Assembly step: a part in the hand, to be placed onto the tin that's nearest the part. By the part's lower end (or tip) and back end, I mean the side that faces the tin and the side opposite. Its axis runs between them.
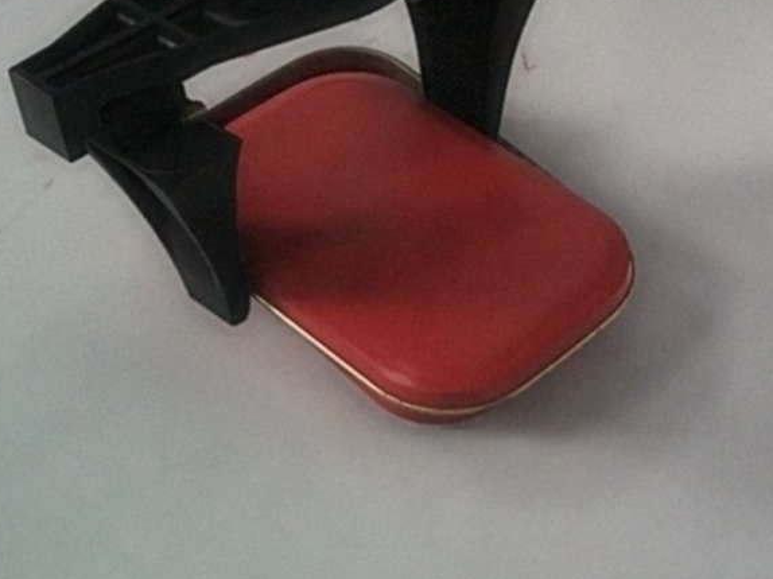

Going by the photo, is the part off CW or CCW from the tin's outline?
It's off 2.2° CCW.

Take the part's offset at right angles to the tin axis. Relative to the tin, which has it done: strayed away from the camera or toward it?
toward

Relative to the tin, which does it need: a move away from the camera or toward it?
away

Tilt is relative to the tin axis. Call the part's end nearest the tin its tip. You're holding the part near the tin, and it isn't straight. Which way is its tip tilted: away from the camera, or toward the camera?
toward

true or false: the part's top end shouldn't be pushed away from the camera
true

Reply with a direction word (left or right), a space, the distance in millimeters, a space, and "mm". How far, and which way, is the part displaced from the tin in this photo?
right 1.5 mm

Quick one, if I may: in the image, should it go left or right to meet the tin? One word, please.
left

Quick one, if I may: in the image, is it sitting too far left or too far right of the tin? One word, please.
right
